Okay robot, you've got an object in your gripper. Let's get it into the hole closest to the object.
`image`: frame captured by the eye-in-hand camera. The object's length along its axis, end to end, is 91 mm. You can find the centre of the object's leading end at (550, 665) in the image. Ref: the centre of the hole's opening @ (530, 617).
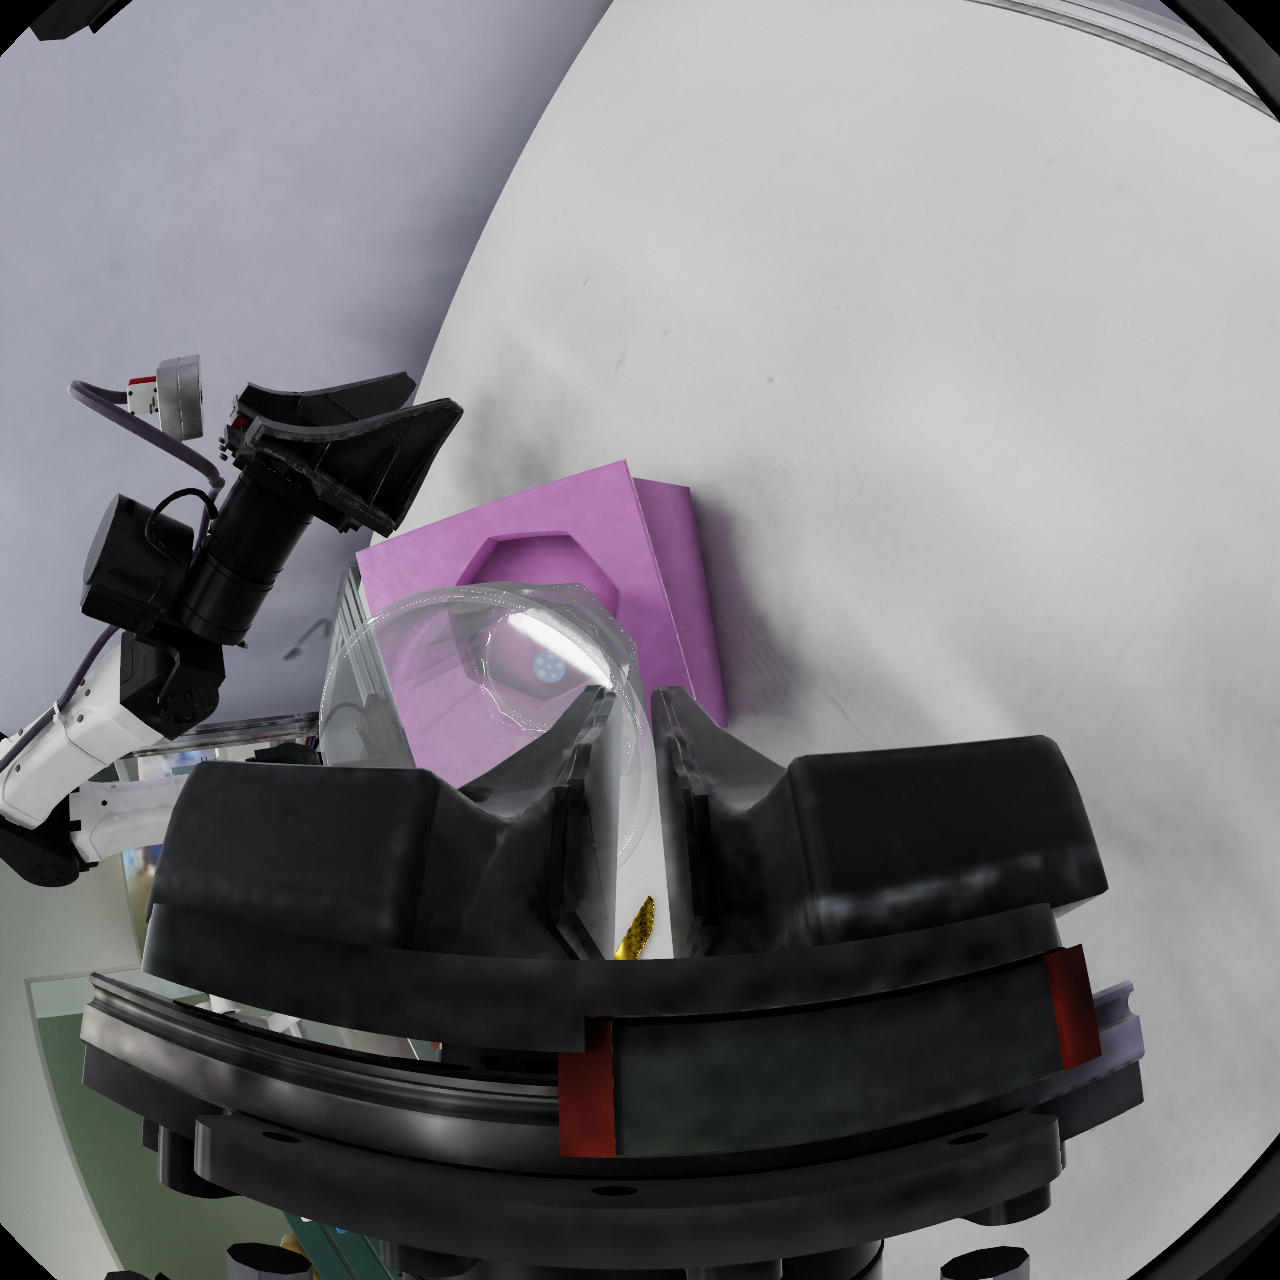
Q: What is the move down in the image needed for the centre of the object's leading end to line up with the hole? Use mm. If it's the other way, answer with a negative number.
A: -17.7
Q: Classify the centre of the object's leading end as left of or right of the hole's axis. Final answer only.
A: right
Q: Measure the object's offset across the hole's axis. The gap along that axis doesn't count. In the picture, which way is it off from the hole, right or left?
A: right
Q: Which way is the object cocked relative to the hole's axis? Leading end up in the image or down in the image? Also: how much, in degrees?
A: 8.9° up
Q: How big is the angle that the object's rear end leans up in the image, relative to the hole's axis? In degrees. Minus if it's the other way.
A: -8.9
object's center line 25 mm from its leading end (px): (534, 685)
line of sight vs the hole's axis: 13.9°
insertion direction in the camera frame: [0.06, -0.07, 1.00]
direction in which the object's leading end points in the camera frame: [0.06, -0.23, 0.97]
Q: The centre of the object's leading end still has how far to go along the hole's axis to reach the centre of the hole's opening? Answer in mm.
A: Hard to tell from nearly end-on: probably 0 to 14 mm. A side view would help.
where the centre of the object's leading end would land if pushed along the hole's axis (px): (553, 663)
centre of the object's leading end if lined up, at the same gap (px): (526, 617)
